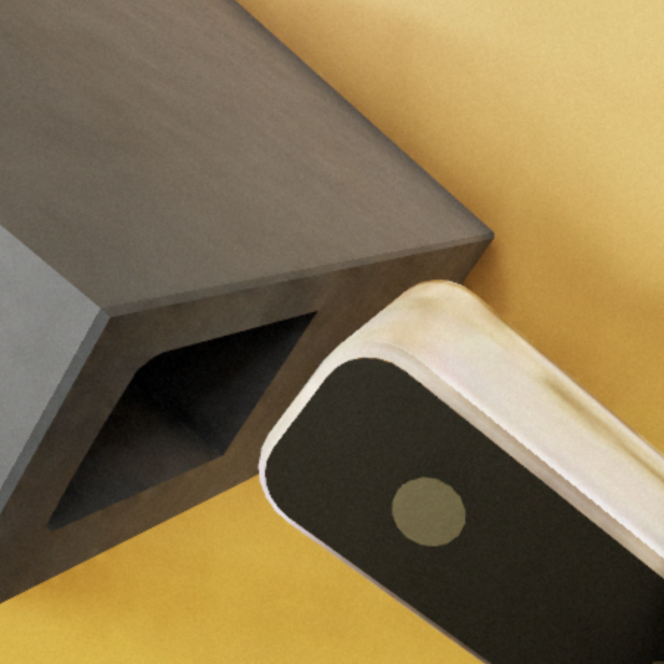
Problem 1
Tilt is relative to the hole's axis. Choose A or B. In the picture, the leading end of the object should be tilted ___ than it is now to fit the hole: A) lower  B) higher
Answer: B
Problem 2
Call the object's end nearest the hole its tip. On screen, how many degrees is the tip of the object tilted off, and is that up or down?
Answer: 3°, down
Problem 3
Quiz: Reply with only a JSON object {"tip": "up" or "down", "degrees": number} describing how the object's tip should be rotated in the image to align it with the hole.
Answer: {"tip": "up", "degrees": 3}
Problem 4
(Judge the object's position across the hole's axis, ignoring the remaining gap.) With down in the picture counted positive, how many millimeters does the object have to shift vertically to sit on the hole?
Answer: 11 mm
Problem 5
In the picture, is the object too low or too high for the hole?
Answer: It's too high in the picture.
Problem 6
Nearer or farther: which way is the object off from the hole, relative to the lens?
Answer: Nearer
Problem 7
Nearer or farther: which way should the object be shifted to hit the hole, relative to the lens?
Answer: Farther
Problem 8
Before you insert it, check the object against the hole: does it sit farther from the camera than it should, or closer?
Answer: Closer
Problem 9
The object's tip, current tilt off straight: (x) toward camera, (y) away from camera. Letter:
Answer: x
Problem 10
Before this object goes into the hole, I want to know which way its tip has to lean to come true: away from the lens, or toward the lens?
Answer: Away from the lens
